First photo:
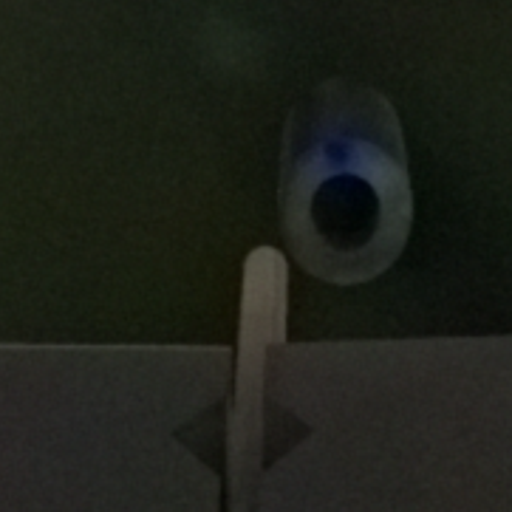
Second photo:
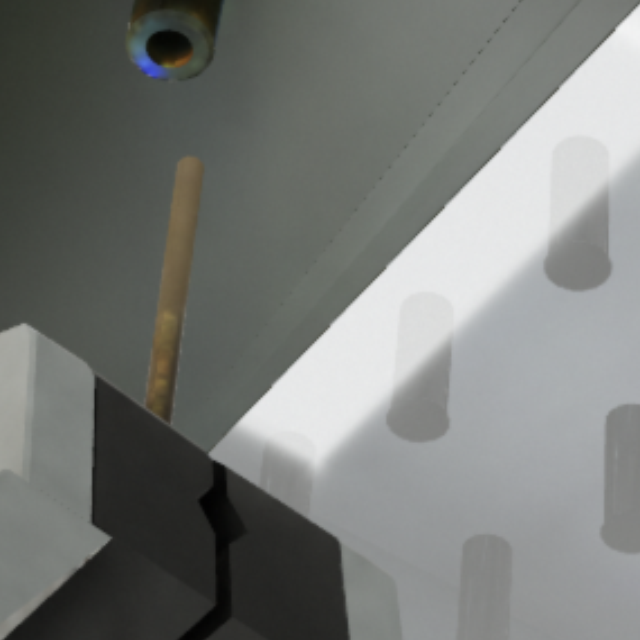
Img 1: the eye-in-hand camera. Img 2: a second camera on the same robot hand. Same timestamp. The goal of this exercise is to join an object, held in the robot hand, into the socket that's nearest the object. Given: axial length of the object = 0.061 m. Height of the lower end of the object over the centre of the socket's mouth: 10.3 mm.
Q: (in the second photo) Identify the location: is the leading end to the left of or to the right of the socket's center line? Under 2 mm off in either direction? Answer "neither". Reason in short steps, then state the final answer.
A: Leading end at [190, 165], socket at [169, 48]
Gap along the axis ≈ 10.3 mm
Pushed straight in, it lands at [207, 77]
Its miss has a component of 42.4 px to the right
Scale that way ≈ 13.17 px/mm
Offset = 42.4 / 13.17 = 3.2 mm
=> right
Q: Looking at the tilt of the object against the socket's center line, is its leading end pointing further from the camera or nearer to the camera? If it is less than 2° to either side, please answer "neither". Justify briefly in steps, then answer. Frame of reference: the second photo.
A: Leading end at [190, 165]
20 mm back along its center line: [167, 345]
If it were straight, that would be at [155, 356]
The difference has a component of 12.3 px nearer to the camera
At about 10.37 px/mm, that's 12.3 / 10.37 = 1.2 mm
Its tail end leans asin(1.2 / 20) = 3° that way, so its leading end points further from the camera
=> further
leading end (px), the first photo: [265, 267]
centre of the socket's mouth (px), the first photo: [345, 212]
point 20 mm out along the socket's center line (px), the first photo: [350, 326]
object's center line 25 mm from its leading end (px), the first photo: [254, 497]
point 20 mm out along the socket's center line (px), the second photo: [133, 225]
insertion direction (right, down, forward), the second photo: [0.13, -0.66, 0.74]
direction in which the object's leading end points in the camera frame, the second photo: [0.09, -0.62, 0.78]
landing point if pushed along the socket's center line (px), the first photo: [270, 212]
